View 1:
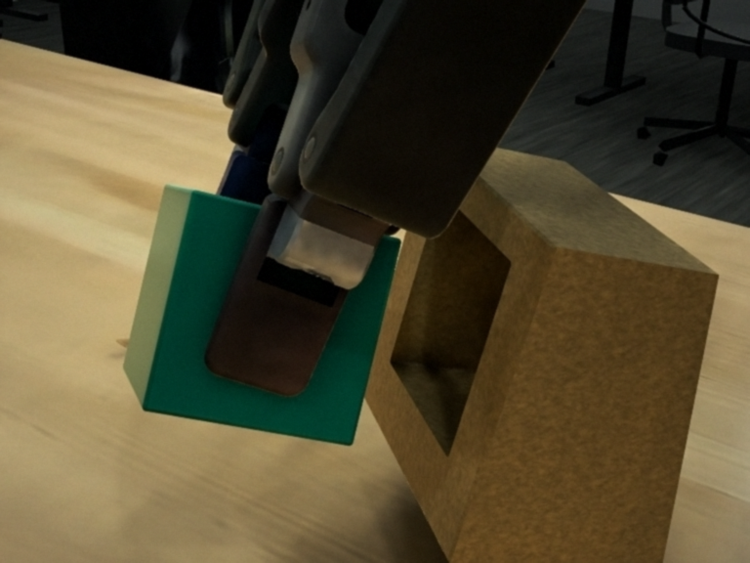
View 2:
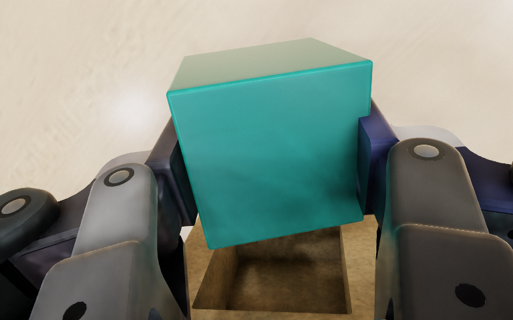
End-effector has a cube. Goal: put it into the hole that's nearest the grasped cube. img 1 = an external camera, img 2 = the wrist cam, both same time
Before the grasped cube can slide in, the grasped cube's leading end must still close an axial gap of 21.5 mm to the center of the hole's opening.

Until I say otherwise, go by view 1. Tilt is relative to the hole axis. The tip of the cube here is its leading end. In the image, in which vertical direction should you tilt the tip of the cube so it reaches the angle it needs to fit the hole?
Up
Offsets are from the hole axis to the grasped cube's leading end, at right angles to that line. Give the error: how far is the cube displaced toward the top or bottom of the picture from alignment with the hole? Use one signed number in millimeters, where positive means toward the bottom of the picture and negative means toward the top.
+5.3 mm
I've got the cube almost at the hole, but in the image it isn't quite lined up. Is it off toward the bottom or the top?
bottom
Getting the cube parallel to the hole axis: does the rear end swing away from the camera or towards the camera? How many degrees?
towards, 1°
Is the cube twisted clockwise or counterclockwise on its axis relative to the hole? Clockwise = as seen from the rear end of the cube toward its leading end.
counterclockwise
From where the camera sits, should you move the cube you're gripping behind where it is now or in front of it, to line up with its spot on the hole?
In front
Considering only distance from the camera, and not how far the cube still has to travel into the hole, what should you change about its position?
Move it closer to the camera
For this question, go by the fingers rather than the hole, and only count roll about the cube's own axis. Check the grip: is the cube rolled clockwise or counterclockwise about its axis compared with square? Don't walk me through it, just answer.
counterclockwise
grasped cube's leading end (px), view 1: [348, 327]
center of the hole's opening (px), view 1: [443, 317]
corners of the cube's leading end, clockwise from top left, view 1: [344, 224], [403, 239], [353, 448], [302, 402]
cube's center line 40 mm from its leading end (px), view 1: [175, 292]
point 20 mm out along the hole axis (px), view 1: [362, 306]
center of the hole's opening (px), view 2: [275, 252]
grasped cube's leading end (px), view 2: [273, 191]
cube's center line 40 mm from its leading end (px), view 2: [260, 74]
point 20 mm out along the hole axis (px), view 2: [268, 206]
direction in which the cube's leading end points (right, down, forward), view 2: [0.12, 0.87, 0.48]
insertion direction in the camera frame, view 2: [0.15, 0.89, 0.42]
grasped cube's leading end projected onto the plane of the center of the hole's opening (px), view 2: [280, 240]
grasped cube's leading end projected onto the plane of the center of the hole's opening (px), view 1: [434, 339]
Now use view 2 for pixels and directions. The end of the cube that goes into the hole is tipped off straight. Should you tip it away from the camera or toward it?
toward
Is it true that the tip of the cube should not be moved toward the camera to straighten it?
No
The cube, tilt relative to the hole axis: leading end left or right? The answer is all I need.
left
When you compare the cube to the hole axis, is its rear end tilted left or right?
right
